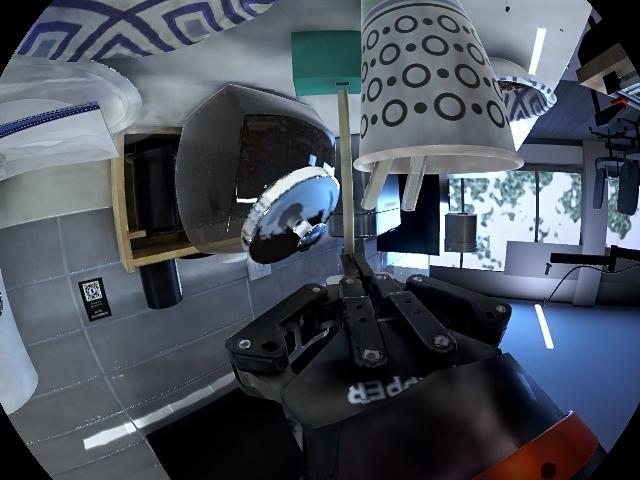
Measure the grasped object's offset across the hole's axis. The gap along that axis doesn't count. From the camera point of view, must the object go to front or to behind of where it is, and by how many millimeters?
To behind, 3.1 mm
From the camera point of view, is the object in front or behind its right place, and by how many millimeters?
In front, 3.1 mm
